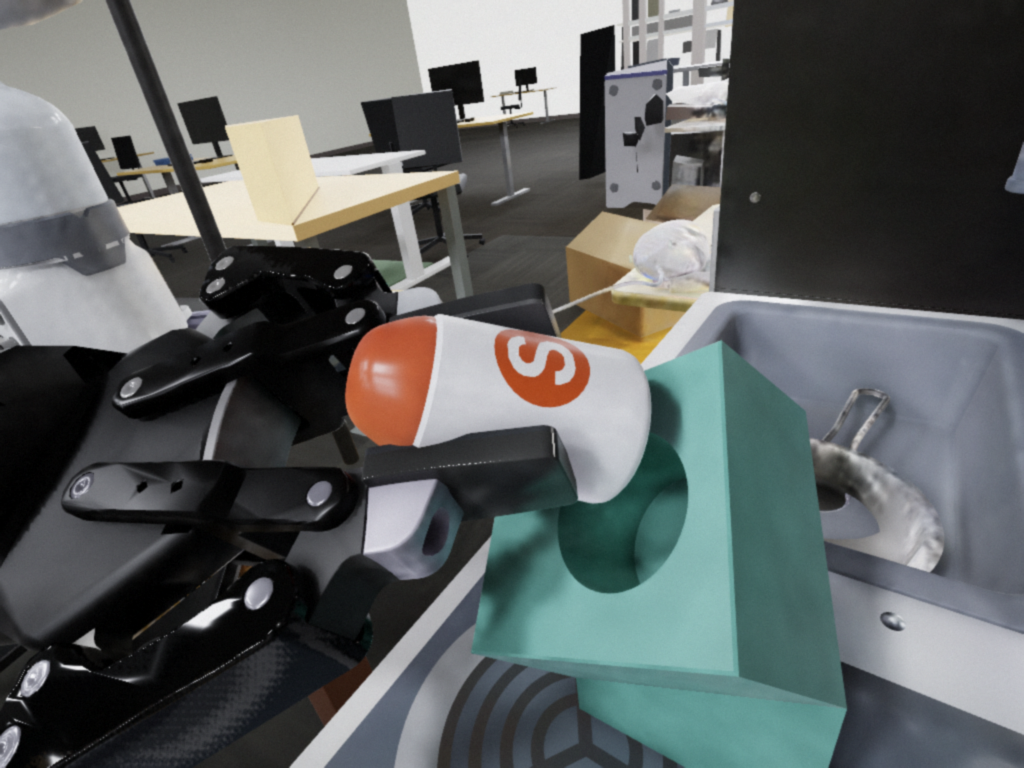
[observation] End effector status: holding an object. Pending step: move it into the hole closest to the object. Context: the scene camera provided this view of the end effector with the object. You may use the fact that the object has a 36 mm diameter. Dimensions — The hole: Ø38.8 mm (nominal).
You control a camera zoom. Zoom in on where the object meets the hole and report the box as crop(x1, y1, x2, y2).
crop(300, 180, 870, 750)
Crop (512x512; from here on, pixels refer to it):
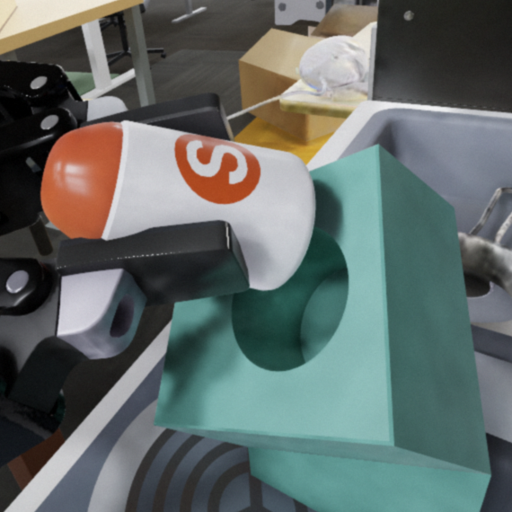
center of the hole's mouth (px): [284, 293]
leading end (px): [279, 221]
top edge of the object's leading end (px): [295, 155]
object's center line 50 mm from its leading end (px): [88, 181]
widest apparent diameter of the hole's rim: 151 px
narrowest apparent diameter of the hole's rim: 111 px
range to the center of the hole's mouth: 13.2 cm
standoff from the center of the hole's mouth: 10 mm
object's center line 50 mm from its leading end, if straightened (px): [120, 127]
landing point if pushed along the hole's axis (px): [302, 235]
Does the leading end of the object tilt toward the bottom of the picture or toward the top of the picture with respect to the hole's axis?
up
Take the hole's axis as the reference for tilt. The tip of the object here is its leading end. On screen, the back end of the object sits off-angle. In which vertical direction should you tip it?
Up
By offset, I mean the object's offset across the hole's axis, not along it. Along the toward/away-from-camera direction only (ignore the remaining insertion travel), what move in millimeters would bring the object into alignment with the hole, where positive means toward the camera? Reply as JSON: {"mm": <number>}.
{"mm": 4}
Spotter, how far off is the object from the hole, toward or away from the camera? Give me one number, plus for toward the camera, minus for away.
-4 mm
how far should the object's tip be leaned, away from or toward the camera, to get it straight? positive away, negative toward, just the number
+12°
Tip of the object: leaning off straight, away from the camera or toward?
Toward
